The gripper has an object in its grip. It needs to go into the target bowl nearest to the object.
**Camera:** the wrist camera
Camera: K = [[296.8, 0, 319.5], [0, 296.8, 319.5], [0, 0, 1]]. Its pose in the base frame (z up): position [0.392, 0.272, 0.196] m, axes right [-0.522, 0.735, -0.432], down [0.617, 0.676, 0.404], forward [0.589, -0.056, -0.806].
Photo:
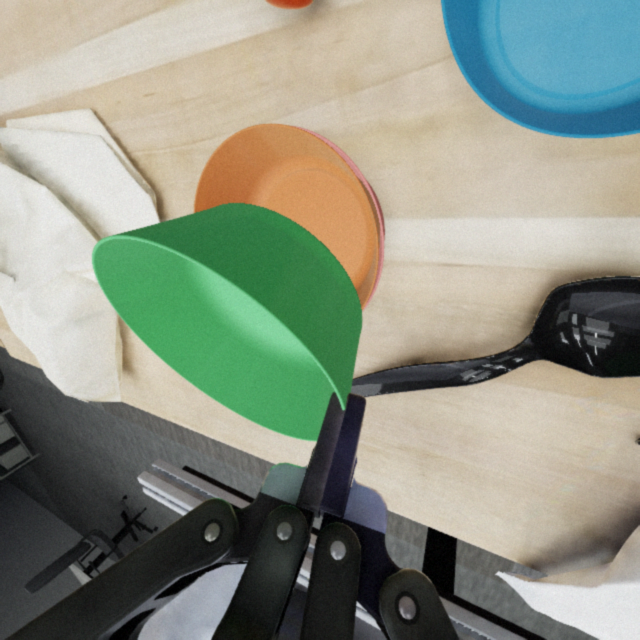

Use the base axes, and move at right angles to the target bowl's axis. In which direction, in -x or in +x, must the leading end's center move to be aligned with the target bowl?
-x
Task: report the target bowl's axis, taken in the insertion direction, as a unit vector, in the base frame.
[0.00, 0.00, -1.00]
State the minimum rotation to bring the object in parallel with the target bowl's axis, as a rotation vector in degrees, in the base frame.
[9, -19, 0]
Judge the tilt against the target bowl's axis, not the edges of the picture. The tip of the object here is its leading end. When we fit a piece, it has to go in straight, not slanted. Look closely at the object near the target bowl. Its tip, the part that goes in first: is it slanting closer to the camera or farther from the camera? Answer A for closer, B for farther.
A
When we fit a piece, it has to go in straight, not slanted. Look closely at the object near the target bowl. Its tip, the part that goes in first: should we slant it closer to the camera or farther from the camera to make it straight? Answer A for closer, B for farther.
B
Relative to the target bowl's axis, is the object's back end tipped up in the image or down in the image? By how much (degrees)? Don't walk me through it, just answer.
down, 16 degrees
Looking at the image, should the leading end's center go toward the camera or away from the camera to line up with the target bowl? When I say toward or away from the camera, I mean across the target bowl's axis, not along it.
away
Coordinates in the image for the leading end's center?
(276, 292)
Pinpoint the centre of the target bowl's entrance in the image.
(274, 249)
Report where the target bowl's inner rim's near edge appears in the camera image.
(366, 200)
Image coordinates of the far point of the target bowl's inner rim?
(212, 283)
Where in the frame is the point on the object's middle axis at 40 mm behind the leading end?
(227, 348)
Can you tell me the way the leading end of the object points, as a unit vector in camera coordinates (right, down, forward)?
[0.45, -0.68, 0.58]
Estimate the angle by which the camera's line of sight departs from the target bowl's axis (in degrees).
36 degrees
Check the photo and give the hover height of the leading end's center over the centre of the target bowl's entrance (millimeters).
19.8 mm
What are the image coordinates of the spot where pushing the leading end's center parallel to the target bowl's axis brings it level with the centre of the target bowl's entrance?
(295, 280)
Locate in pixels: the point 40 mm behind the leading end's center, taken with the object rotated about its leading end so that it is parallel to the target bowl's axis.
(222, 323)
